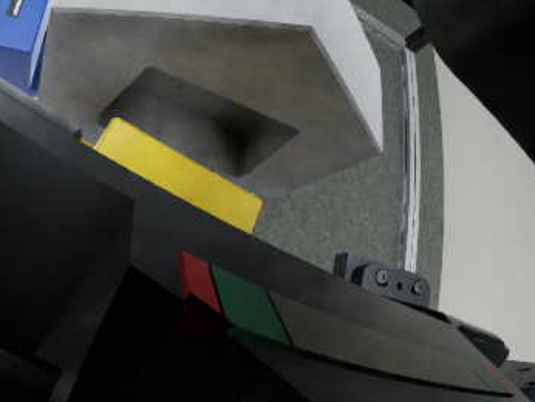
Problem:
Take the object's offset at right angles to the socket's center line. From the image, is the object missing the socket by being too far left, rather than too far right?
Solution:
Yes
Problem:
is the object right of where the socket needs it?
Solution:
no
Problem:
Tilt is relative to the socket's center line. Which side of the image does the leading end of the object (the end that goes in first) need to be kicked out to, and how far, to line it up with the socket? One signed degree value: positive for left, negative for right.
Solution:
11°
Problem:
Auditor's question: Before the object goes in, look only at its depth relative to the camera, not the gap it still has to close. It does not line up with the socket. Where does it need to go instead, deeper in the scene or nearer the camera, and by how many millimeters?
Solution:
Nearer the camera, 4.1 mm
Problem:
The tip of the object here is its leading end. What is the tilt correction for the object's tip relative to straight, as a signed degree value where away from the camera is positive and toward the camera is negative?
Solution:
+3°
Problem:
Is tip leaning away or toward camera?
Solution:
toward
